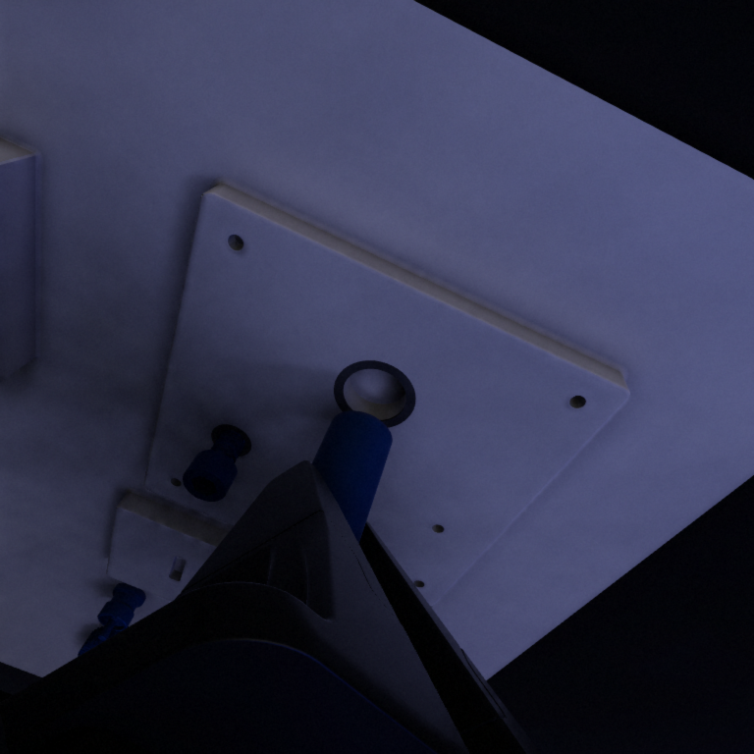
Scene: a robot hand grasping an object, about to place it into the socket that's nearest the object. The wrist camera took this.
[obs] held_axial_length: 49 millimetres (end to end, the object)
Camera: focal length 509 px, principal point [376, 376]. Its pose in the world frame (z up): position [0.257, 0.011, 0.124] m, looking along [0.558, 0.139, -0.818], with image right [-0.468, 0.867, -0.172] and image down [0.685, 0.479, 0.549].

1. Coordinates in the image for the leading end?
[361, 432]

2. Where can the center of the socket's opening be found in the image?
[374, 396]

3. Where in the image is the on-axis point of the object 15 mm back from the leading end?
[342, 479]

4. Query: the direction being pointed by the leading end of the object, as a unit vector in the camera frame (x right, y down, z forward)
[0.26, -0.64, 0.72]

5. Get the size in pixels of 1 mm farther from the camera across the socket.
3.0

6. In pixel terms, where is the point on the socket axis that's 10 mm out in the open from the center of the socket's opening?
[367, 419]

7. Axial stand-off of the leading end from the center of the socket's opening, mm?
11.8 mm

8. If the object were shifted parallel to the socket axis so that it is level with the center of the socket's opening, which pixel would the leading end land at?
[370, 404]

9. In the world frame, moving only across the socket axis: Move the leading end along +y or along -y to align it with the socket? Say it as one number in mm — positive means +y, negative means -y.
-0.5

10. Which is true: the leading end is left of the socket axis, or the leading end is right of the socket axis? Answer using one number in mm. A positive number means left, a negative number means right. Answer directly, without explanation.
0.3

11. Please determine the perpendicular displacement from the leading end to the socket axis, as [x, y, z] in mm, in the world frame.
[-3.2, -0.5, 0.0]

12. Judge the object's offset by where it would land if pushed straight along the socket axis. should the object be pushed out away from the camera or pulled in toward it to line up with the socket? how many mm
pulled in toward the camera, 3.2 mm

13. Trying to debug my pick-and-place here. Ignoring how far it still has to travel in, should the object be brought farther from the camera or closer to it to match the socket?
Closer

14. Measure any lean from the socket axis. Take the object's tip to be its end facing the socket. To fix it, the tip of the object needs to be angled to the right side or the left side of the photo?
It needs to be angled to the left side.

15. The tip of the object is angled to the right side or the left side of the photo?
It is angled to the right side.

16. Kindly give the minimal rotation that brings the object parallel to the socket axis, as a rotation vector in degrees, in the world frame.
[-1, -9, 0]

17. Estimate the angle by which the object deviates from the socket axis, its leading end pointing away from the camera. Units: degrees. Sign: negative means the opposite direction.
-8

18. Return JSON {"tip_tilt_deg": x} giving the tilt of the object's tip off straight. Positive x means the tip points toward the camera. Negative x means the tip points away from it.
{"tip_tilt_deg": 8}
